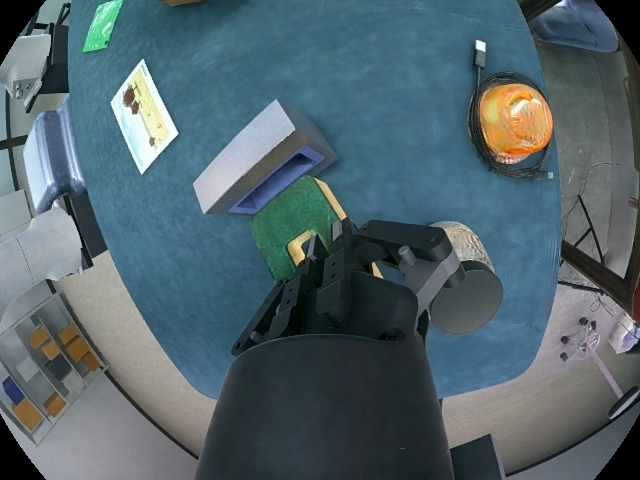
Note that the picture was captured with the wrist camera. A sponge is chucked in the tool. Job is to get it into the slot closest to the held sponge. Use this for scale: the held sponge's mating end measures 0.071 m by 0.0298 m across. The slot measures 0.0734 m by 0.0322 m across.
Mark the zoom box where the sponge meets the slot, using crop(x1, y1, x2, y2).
crop(200, 100, 360, 260)
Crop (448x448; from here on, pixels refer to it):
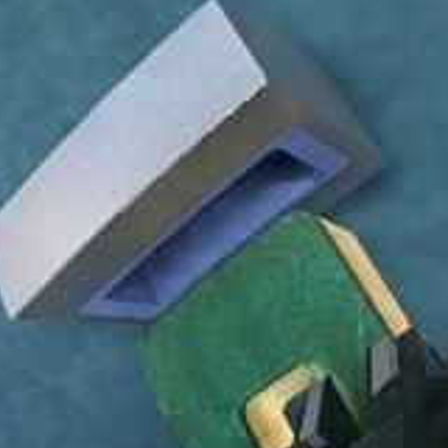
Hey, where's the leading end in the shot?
(235,280)
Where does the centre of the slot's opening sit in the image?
(211,235)
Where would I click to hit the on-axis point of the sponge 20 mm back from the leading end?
(264,334)
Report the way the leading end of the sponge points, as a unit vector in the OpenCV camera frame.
[-0.48, -0.85, 0.22]
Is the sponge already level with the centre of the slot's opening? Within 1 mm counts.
No
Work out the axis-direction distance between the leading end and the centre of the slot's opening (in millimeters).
15
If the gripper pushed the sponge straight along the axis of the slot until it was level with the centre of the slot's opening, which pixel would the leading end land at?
(215,241)
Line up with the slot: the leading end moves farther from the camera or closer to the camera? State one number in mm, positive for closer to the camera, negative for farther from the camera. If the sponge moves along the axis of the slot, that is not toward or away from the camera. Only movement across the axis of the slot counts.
5
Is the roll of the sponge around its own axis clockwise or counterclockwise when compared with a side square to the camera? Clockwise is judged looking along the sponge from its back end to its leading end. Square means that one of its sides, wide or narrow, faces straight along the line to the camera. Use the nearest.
Counterclockwise
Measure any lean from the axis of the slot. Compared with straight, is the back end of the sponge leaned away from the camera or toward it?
Toward the camera
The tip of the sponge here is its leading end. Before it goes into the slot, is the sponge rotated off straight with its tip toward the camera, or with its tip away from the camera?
It's rotated with its tip away from the camera.
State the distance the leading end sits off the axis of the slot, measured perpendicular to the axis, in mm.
5
